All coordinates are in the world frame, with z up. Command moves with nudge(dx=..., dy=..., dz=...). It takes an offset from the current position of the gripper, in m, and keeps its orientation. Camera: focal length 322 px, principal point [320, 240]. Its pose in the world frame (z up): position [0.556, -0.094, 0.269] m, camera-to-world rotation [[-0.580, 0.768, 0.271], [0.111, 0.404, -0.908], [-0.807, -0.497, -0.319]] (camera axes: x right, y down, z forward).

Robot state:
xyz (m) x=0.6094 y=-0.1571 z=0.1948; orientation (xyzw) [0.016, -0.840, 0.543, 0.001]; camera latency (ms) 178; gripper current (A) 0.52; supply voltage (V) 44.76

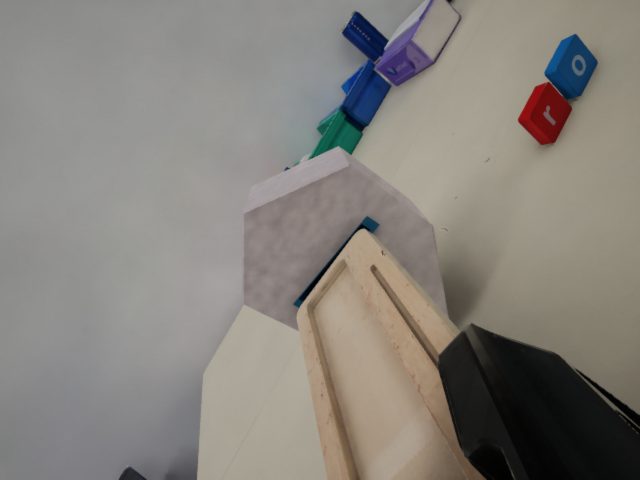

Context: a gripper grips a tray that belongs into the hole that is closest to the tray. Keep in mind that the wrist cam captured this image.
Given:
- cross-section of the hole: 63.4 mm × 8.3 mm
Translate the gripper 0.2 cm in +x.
nudge(dx=0.0020, dy=0.0000, dz=0.0000)
